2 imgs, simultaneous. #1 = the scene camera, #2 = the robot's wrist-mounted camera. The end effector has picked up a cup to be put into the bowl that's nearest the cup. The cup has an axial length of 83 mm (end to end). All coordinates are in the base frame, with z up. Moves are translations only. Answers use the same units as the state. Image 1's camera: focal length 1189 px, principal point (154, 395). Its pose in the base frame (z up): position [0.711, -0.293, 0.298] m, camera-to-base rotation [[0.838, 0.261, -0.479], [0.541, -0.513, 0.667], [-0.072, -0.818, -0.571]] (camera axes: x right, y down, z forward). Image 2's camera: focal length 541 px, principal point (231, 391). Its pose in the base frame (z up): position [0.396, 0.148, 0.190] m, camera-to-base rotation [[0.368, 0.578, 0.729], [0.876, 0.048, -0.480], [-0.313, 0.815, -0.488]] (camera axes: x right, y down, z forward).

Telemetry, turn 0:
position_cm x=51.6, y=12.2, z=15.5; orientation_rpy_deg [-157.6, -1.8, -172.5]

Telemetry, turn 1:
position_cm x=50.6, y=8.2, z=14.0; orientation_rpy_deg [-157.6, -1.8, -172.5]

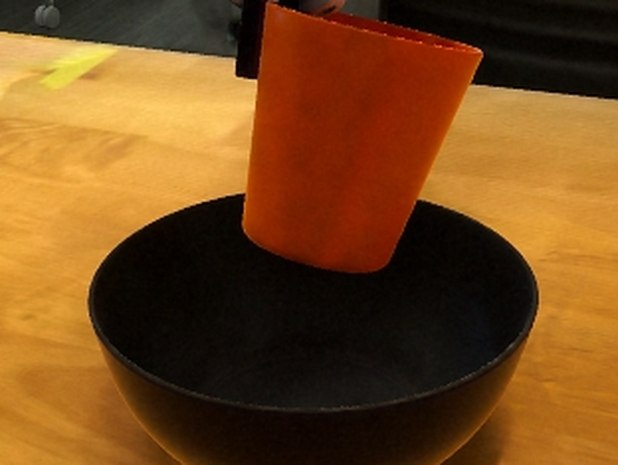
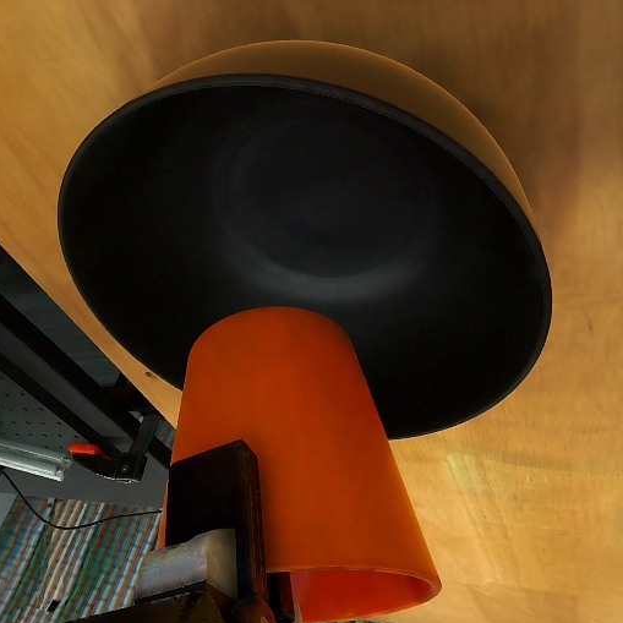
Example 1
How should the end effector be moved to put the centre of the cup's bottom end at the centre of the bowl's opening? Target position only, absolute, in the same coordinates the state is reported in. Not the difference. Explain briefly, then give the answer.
Now at x=50.6, y=8.2, z=14.0
Move by x=-0.2, y=0.0, z=-1.4
x: 50.6 - 0.2 = 50.4
y: 8.2 + 0.0 = 8.2
z: 14.0 - 1.4 = 12.6
Final answer: x=50.4, y=8.2, z=12.6
